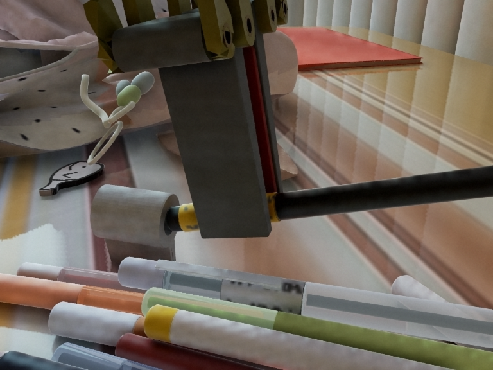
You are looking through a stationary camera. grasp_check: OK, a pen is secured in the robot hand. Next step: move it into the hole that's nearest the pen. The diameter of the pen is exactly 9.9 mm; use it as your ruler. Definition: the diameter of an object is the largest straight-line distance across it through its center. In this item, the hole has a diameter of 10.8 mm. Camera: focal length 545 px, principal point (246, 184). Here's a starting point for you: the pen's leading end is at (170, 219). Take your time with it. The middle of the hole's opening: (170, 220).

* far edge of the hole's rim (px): (175, 221)
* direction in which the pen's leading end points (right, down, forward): [-0.94, 0.13, 0.33]
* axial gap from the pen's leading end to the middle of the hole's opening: 1.3 mm
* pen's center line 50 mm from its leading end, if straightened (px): (309, 241)
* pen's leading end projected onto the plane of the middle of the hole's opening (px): (167, 219)
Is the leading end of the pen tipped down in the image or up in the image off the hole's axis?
down
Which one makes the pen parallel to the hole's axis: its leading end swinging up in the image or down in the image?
up
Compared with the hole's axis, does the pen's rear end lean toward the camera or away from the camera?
toward
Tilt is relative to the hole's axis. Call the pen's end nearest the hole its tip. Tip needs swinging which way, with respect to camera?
Toward the camera.
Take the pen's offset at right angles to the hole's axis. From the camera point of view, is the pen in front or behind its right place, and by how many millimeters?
In front, 2.9 mm
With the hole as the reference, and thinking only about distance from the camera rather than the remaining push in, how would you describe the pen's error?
Closer to the camera than the target
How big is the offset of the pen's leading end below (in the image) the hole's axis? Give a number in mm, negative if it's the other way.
-0.4
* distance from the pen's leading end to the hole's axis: 2.9 mm
